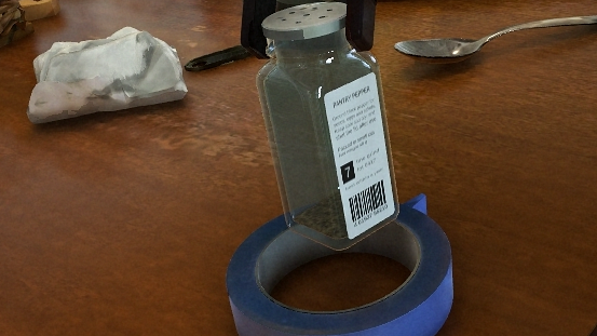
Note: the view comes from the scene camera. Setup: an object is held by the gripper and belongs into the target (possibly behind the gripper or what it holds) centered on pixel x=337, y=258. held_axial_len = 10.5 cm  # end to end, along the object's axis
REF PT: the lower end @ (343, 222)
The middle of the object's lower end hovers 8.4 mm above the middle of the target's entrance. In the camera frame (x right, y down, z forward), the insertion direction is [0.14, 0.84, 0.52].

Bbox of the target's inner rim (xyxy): [257, 213, 417, 311]
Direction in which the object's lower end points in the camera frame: [0.16, 0.88, 0.44]
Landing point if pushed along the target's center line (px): (346, 236)
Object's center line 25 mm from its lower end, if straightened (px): (336, 179)
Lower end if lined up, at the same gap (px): (334, 244)
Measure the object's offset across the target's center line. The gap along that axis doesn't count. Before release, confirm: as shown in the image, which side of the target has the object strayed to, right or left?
Right
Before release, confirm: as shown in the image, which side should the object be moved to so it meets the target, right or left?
Left
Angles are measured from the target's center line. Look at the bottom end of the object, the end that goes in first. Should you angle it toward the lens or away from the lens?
away
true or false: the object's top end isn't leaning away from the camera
false
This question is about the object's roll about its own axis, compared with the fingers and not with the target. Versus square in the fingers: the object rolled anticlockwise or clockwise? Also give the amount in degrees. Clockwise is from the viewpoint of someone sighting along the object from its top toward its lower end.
Clockwise, 33°
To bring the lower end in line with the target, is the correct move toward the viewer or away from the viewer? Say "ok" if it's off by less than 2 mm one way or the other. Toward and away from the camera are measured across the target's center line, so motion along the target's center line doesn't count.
Toward
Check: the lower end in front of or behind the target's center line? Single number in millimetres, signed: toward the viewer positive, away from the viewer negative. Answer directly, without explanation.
-16
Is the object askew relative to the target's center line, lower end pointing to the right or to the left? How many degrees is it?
0°
